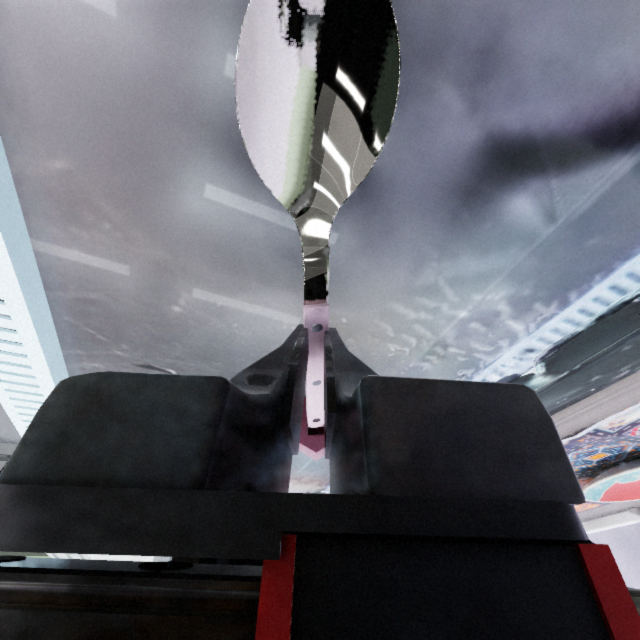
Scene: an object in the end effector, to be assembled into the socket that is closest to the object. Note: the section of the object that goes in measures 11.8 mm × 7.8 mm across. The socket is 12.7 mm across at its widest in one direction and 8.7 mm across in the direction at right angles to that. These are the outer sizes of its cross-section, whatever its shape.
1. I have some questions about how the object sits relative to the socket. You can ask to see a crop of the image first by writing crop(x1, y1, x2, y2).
crop(260, 370, 360, 470)
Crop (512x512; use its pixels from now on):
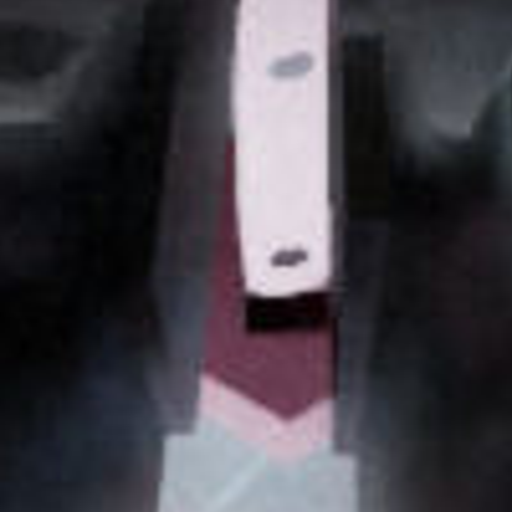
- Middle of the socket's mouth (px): (285, 299)
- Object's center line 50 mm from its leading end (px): (285, 72)
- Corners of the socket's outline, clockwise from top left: (240, 269), (329, 266), (332, 330), (240, 333)
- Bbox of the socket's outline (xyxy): [240, 266, 332, 333]
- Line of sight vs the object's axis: 26°
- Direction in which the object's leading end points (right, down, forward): [-0.01, 0.71, 0.70]
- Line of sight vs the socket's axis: 13°
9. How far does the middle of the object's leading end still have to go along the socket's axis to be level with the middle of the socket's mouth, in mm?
Unclear from nearly end-on: probably 0 to 15 mm. A side view would help.
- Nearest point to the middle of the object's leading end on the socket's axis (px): (285, 297)
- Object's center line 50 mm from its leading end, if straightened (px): (281, 156)
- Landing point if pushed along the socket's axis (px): (284, 272)
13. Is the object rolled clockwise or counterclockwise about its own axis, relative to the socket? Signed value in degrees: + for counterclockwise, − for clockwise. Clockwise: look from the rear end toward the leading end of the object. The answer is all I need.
7
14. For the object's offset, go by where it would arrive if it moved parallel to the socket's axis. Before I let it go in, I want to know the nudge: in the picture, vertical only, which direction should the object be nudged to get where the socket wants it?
Down
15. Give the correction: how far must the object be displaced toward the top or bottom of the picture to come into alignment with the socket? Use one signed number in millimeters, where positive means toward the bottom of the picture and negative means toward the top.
+4 mm
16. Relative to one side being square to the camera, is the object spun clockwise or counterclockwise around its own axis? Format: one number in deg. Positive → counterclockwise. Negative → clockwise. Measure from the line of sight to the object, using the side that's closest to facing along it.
9
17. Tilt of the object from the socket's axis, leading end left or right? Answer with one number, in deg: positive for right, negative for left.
0
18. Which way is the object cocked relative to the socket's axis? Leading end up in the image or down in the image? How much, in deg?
Down, 12°
